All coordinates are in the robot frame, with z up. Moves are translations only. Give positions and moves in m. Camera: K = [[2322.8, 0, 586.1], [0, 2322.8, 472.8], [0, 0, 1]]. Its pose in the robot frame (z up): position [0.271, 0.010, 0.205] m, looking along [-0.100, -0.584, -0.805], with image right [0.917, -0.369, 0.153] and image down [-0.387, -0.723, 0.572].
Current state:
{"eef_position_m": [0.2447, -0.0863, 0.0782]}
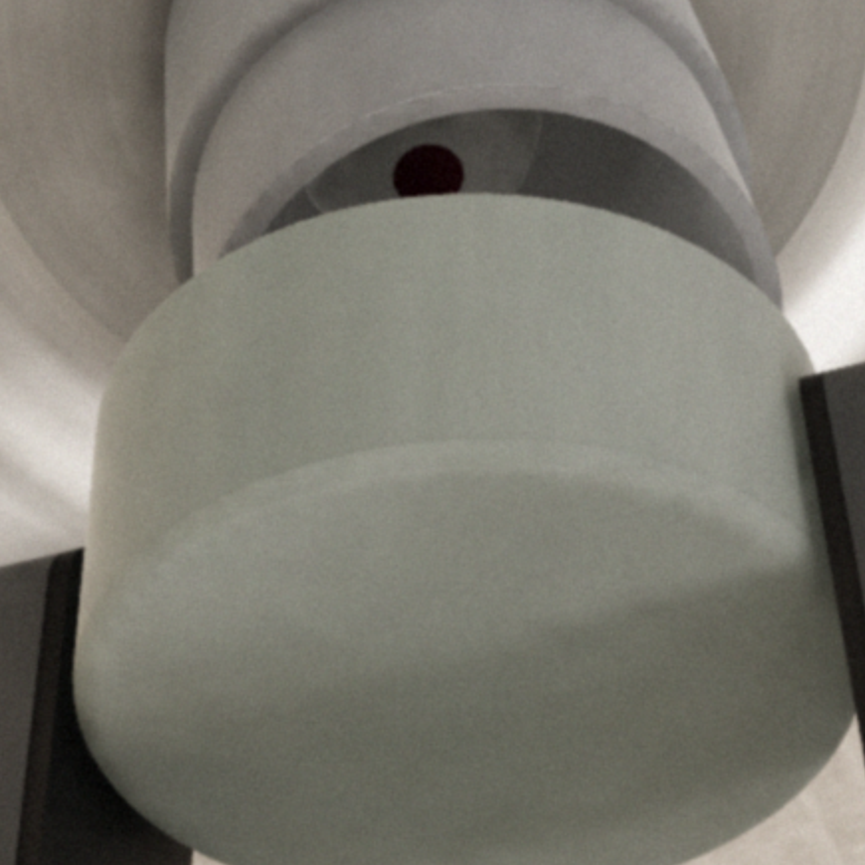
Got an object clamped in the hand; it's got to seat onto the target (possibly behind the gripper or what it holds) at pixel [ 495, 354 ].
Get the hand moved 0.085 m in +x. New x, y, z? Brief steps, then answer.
Now at [0.2447, -0.0863, 0.0782]
Move by [0.0850, 0.0000, 0.0000]
x: 0.2447 + 0.0850 = 0.3297
y: -0.0863 + 0.0000 = -0.0863
z: 0.0782 + 0.0000 = 0.0782
Final answer: [0.3297, -0.0863, 0.0782]
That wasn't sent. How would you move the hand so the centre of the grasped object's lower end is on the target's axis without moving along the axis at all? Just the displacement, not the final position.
[0.0035, -0.0017, 0.0000]
